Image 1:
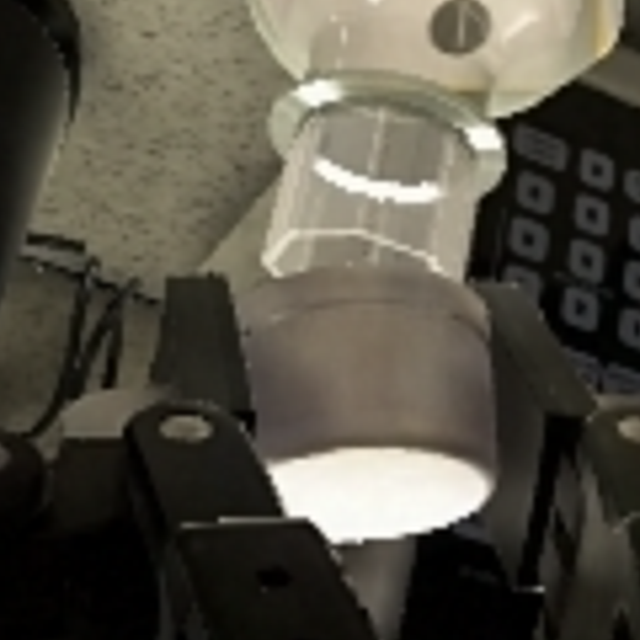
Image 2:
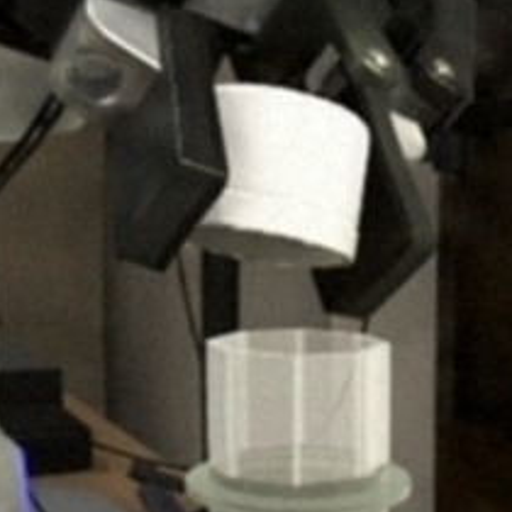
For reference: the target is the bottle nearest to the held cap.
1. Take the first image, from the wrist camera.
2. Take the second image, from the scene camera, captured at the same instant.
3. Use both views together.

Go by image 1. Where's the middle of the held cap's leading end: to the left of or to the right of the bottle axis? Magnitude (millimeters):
0.7 mm right

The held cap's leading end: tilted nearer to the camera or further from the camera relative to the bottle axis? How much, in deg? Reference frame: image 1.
3° further

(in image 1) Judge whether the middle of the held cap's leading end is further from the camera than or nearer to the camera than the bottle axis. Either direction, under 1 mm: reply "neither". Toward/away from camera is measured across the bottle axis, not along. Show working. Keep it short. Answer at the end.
Image 1: leading end at (354, 325), bottle at (359, 278)
Image 2: leading end at (251, 250), bottle at (297, 341)
Let g be the gap along the axis, d the offset away from image 1's camera, and s the offset to the right in image 1
s ≈ 0.7 mm
In image 1 it looks 5.6 mm out along the axis: 0.9 g + 0.44 d = 5.6
In image 2 it looks -7.4 mm across the axis (right is positive): 0.6 d + 0.8 s = -7.4
Solving: g = 12.7 mm, d = -13.3 mm
So: nearer

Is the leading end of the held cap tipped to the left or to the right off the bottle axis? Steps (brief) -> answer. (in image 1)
Leading end at (354, 325)
20 mm back along its center line: (361, 484)
If it were straight, that would be at (319, 482)
The difference has a component of 41.8 px to the right
At about 8.84 px/mm, that's 41.8 / 8.84 = 4.7 mm
Its back end leans asin(4.7 / 20) = 14° that way, so its leading end points to the left
So: left
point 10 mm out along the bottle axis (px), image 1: (344, 347)
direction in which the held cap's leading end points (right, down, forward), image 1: [0.04, -0.82, 0.57]
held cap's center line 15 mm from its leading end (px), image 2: (269, 157)
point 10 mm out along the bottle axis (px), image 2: (298, 273)
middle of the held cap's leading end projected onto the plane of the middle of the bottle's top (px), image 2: (250, 330)
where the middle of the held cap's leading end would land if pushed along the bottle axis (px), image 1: (374, 233)

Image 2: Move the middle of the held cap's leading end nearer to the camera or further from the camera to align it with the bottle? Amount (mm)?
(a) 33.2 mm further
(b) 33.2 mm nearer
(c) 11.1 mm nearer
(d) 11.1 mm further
c
